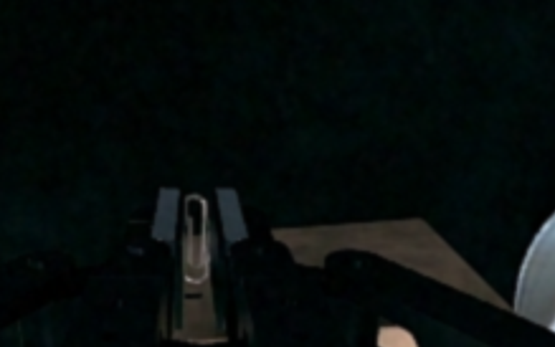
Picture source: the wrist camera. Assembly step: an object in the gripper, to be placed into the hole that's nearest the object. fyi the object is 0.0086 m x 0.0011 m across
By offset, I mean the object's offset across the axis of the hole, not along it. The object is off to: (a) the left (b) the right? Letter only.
b
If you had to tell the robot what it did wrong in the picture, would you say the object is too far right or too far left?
I'd say it's too far right.
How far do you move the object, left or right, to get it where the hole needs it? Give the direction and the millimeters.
3.6 mm left
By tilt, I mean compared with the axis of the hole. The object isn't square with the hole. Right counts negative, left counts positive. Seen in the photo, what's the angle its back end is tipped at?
-6°
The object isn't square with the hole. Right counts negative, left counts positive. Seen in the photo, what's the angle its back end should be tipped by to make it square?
6°
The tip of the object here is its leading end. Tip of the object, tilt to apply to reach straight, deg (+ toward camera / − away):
12°
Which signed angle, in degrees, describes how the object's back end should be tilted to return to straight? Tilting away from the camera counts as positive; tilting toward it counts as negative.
+12°
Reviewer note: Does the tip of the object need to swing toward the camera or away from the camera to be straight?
The tip needs to swing 12° toward the camera.
